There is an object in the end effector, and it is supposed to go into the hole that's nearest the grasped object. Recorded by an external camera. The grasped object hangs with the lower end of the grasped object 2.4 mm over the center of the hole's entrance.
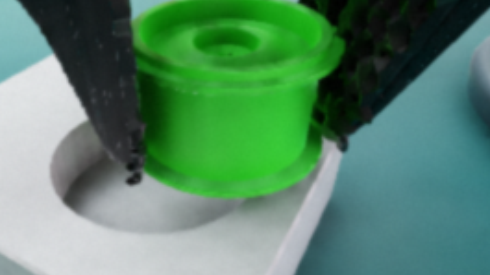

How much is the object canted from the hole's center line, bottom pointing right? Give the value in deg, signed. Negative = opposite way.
0
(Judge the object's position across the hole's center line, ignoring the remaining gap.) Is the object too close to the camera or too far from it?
Too far
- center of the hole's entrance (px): [153, 155]
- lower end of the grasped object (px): [220, 139]
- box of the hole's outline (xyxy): [49, 102, 259, 233]
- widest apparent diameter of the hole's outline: 210 px
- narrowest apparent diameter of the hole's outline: 131 px
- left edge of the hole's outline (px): [52, 154]
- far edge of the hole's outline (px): [159, 102]
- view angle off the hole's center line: 52°
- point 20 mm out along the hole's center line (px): [149, 56]
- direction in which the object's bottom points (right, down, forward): [0.05, 0.80, 0.59]
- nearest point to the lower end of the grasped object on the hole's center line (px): [153, 145]
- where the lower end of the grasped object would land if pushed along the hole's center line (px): [219, 150]
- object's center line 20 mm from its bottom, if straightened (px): [227, 36]
